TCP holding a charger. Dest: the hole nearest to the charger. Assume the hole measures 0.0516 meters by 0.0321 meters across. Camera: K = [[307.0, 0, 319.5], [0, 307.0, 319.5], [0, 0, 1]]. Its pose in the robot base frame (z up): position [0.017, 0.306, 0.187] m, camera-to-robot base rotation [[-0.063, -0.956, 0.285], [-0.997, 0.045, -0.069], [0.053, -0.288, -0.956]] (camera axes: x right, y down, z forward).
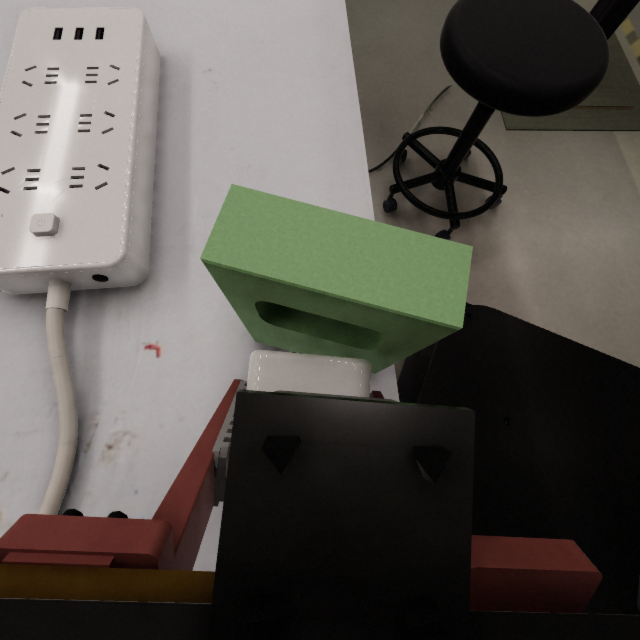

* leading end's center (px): (312, 354)
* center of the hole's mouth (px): (319, 327)
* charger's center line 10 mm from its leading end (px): (309, 379)
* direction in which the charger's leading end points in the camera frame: [0.09, -0.99, 0.11]
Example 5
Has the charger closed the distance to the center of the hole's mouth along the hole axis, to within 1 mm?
no
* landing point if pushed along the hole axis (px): (318, 331)
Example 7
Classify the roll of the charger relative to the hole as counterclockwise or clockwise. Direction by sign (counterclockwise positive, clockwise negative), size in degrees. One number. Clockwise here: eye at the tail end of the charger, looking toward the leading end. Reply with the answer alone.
2
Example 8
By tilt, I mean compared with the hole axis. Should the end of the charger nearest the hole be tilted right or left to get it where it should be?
right
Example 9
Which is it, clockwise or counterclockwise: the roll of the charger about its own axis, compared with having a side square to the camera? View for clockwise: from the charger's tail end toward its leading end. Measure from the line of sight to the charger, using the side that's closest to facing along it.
counterclockwise
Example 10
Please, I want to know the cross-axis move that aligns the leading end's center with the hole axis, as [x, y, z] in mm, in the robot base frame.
[0.0, -0.1, 6.3]
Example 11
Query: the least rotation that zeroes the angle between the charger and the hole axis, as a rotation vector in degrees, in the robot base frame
[3, 10, -10]
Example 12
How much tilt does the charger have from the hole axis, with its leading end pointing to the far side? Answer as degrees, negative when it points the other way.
-11
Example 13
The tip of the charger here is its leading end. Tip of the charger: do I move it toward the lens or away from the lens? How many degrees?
Away from the lens, 11°
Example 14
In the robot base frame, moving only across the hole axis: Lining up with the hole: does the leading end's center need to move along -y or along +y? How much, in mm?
-y, 0.1 mm
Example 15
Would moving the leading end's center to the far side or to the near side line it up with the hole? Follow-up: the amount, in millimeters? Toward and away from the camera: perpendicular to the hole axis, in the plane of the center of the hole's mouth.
near side, 6.3 mm
